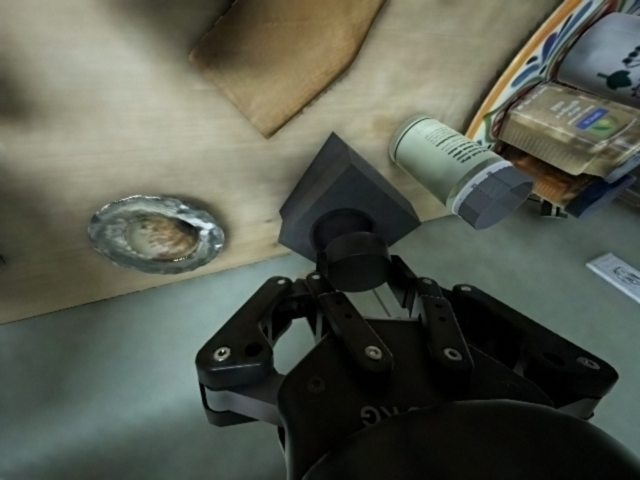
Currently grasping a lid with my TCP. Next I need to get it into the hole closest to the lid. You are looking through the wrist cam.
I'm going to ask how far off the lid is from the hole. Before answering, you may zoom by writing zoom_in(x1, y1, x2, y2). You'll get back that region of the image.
zoom_in(290, 170, 420, 300)
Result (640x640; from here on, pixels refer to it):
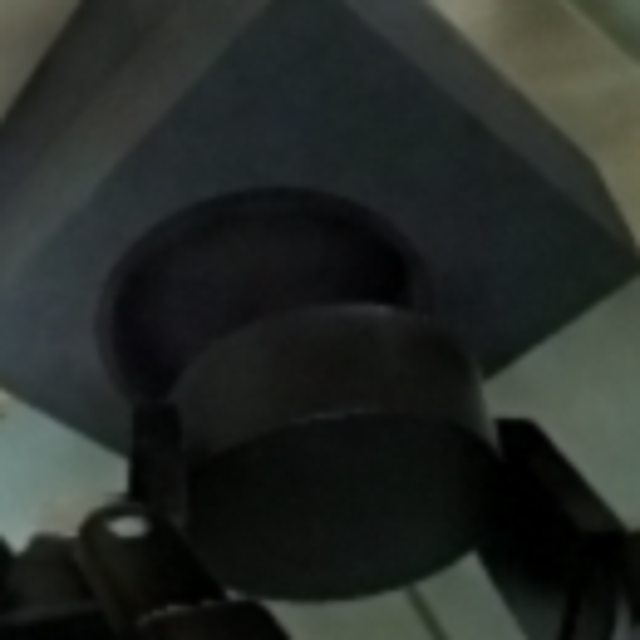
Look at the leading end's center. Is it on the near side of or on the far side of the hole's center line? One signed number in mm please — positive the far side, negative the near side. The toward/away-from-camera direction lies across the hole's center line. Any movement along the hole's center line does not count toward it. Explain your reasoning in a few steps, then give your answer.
Leading end at (320, 414), hole at (262, 329)
Gap along the axis ≈ 18.3 mm
Pushed straight in, it lands at (309, 336)
Its miss has a component of 13.0 px to the far side
Scale that way ≈ 4.42 px/mm
Offset = 13.0 / 4.42 = 2.9 mm
Answer: 2.9
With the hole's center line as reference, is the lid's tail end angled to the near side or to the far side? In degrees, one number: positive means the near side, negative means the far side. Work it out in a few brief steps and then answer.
Leading end at (320, 414)
20 mm back along its center line: (338, 521)
If it were straight, that would be at (334, 514)
The difference has a component of 8.2 px to the far side
At about 4.4 px/mm, that's 8.2 / 4.4 = 1.9 mm
Its tail end leans asin(1.9 / 20) = 5° that way, so its leading end points to the near side
Answer: -5
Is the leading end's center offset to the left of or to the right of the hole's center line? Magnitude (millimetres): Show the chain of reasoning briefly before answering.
Leading end at (320, 414), hole at (262, 329)
Gap along the axis ≈ 18.3 mm
Pushed straight in, it lands at (309, 336)
Its miss has a component of 45.9 px right
Scale that way ≈ 5.96 px/mm
Offset = 45.9 / 5.96 = 7.7 mm
Answer: 7.7 mm right
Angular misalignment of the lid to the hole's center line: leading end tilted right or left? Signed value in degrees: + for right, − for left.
-2
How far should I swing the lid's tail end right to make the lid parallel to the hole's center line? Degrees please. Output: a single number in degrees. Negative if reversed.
-2
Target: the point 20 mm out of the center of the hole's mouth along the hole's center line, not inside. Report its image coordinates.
(269, 413)
